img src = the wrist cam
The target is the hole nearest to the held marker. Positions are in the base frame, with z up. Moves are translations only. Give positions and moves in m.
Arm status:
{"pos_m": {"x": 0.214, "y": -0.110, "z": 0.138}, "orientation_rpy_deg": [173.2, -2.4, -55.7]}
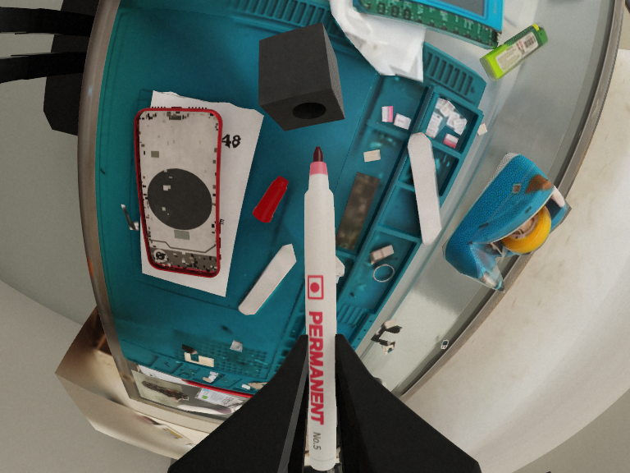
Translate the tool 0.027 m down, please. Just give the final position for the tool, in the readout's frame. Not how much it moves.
{"x": 0.214, "y": -0.110, "z": 0.111}
